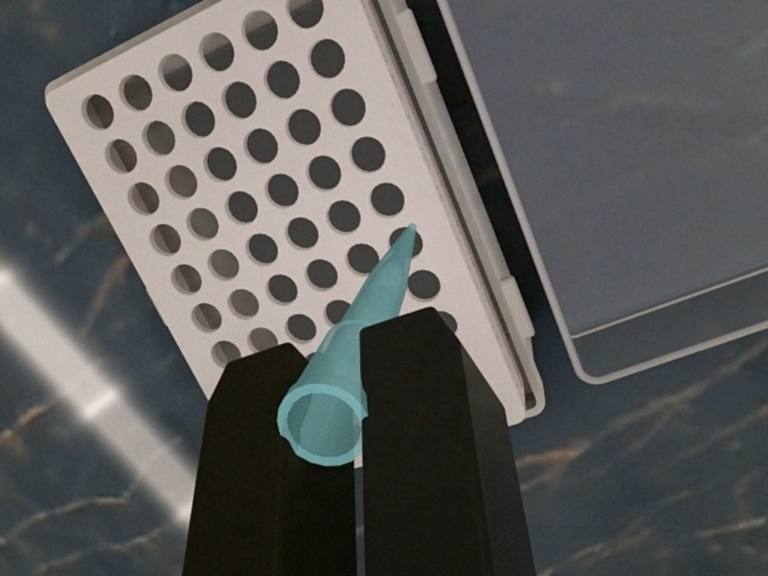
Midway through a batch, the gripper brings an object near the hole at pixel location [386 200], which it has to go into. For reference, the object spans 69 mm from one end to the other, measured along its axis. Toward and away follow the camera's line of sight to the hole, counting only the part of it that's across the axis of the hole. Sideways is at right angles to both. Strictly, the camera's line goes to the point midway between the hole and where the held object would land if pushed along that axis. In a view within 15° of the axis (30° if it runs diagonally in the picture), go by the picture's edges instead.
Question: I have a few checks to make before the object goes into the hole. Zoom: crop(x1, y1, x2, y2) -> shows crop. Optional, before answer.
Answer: crop(330, 150, 500, 320)
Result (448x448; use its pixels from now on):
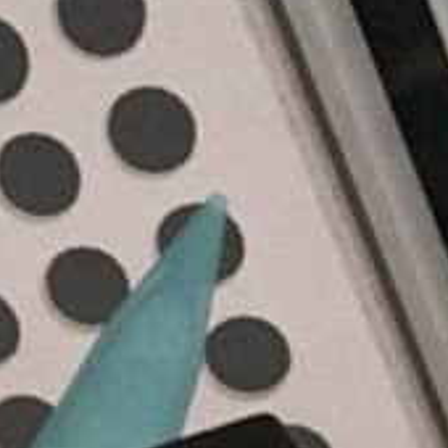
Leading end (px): (217, 203)
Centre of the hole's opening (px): (149, 133)
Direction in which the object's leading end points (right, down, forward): [0.17, -0.36, 0.92]
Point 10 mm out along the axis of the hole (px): (128, 161)
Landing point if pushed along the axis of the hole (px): (240, 155)

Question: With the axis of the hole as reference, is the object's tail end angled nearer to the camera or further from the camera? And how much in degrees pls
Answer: 1° further

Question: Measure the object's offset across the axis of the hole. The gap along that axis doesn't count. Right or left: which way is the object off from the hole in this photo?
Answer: It's off to the right.

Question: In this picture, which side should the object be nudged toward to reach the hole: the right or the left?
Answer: It should be nudged toward the left.
